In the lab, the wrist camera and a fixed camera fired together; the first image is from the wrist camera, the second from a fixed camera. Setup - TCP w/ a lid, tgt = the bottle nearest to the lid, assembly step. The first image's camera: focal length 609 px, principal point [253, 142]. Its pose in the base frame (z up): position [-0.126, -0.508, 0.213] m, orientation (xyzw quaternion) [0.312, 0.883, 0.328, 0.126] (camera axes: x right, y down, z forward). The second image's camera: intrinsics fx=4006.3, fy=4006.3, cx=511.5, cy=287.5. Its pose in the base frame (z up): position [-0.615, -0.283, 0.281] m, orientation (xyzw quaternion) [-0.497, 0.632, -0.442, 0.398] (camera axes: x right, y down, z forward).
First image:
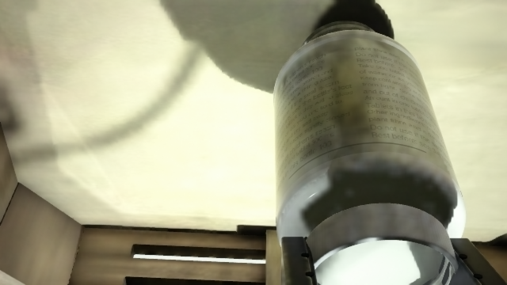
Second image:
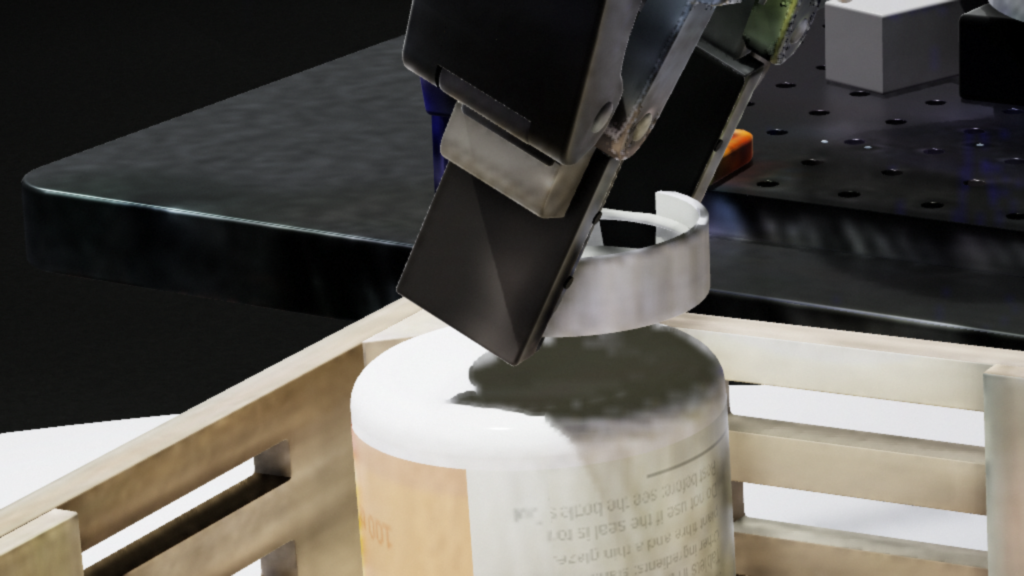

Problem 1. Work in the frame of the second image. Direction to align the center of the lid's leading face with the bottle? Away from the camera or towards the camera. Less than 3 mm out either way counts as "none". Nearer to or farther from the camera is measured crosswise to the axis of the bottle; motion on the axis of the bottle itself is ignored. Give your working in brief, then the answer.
The second image: leading end at [575, 296], bottle at [535, 361]
The first image: leading end at [375, 251], bottle at [371, 238]
Let g be the gap along the axis, d the offset away from the second image's camera, and s the offset to the right in the second image
s ≈ 6.4 mm
In the second image it looks 9.1 mm out along the axis: 0.95 g + 0.31 d = 9.1
In the first image it looks 0.3 mm across the axis (right is positive): -0.96 d - 0.27 s = 0.3
Solving: g = 10.3 mm, d = -2.1 mm
Answer: none
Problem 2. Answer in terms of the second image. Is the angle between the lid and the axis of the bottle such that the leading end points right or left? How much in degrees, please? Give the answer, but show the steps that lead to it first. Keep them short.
Leading end at [575, 296]
10 mm back along its center line: [570, 230]
If it were straight, that would be at [571, 230]
The difference has a component of 0.2 px left
At about 6.9 px/mm, that's 0.2 / 6.9 = 0.0 mm
Its rear end leans asin(0.0 / 10) = 0° that way
Answer: 0 degrees
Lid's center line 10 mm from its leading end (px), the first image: [380, 282]
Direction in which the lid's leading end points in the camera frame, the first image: [0.02, -0.66, 0.75]
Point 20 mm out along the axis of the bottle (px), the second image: [527, 231]
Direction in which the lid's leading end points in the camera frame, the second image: [0.07, 0.95, 0.29]
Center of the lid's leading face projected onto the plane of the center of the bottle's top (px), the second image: [579, 363]
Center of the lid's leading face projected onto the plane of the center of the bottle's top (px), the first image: [370, 223]
